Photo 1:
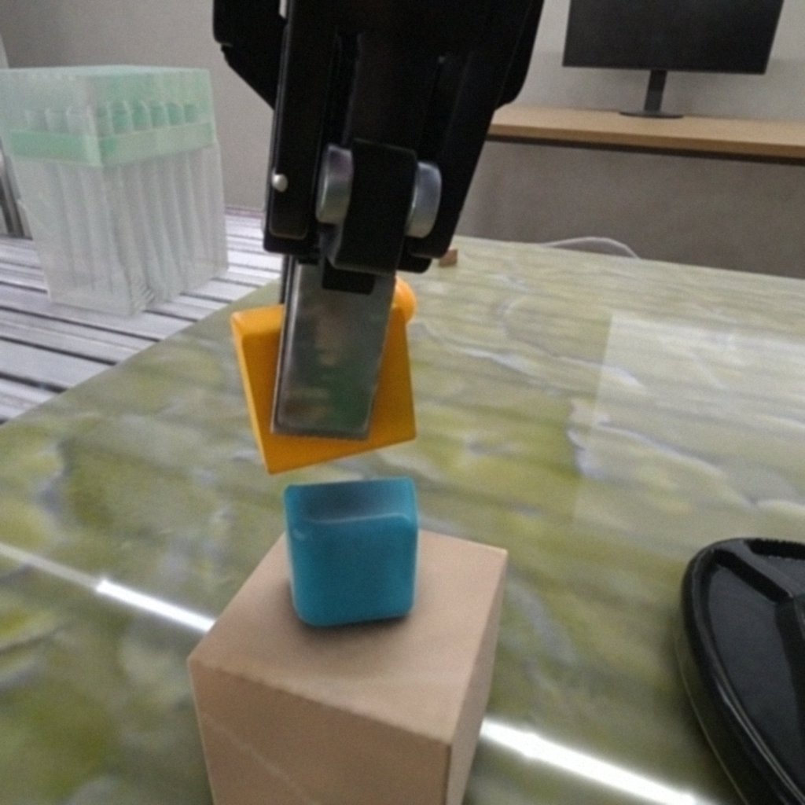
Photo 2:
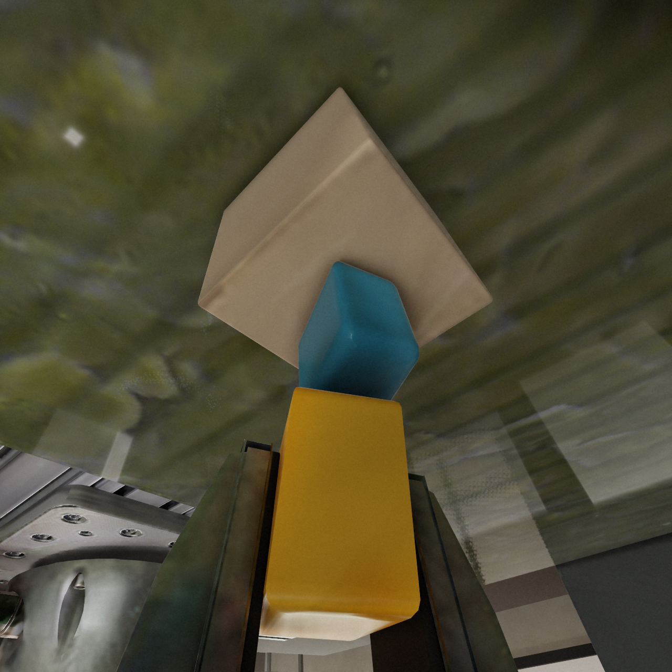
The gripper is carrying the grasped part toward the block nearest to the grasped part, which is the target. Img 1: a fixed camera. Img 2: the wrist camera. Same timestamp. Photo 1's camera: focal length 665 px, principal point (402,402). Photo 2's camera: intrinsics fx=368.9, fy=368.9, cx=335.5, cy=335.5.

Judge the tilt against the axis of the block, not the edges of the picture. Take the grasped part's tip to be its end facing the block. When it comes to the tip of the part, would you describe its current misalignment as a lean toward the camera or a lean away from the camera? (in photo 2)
Toward
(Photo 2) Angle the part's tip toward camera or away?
away
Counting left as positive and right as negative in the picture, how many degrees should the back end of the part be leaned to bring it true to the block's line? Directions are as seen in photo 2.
-8°
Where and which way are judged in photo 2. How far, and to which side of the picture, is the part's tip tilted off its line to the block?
8° to the right
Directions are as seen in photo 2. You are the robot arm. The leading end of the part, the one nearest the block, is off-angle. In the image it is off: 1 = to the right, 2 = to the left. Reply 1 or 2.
1
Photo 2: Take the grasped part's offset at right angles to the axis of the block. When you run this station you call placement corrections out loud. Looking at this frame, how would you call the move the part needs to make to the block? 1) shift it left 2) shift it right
2
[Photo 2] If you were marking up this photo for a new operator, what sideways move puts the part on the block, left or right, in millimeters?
Right, 8 mm
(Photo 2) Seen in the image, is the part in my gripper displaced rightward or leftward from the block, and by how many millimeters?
Leftward, 8 mm
